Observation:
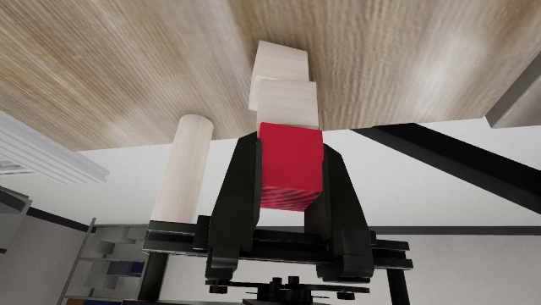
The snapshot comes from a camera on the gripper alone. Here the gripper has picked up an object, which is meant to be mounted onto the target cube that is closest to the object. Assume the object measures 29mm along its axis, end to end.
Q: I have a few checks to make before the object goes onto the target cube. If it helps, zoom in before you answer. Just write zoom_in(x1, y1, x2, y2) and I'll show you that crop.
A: zoom_in(180, 70, 350, 240)
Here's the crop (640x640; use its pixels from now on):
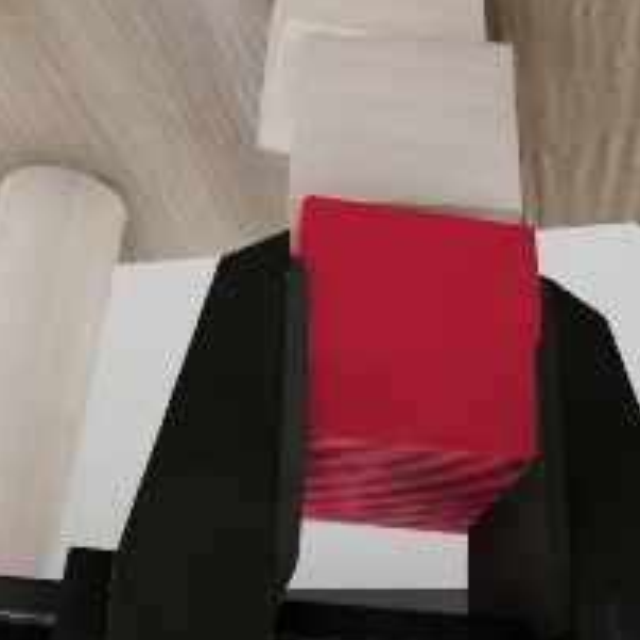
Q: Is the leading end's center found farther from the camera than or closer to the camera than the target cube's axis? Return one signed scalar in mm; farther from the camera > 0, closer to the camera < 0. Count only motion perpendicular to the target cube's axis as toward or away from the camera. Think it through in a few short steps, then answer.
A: Leading end at (395, 273), target cube at (396, 269)
Gap along the axis ≈ 4.5 mm
Pushed straight on, it lands at (396, 244)
Its miss has a component of 24.6 px closer to the camera
Scale that way ≈ 4.15 px/mm
Offset = 24.6 / 4.15 = 5.9 mm
=> -5.9
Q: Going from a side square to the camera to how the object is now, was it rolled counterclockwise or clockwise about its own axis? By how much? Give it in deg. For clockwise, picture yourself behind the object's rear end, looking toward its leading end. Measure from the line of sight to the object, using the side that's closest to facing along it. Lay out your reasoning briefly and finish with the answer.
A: Across its leading end, its midline runs from (287, 258) to (499, 286)
Square to the camera, that would run from (287, 271) to (505, 274)
So it's rolled about 13° clockwise
=> 13° clockwise
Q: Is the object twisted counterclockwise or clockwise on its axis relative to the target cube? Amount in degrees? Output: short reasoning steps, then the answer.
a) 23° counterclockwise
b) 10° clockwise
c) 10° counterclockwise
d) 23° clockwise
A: Across its leading end, its midline runs from (287, 258) to (499, 286)
Matched to the target cube, that would run from (286, 268) to (504, 277)
So it's rolled about 10° clockwise
=> b
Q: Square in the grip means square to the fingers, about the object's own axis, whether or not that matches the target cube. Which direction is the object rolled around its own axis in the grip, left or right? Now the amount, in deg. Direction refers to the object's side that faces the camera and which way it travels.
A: 0°
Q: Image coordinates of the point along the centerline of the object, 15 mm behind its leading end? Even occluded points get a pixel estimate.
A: (394, 377)
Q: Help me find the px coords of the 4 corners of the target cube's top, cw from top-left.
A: (285, 198), (524, 210), (489, 327), (292, 317)
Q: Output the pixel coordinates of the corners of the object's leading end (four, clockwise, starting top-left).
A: (304, 193), (539, 226), (467, 336), (274, 312)
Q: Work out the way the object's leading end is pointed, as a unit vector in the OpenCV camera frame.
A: [0.04, -0.87, 0.49]
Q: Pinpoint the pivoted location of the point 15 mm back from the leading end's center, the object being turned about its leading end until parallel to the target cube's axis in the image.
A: (392, 376)
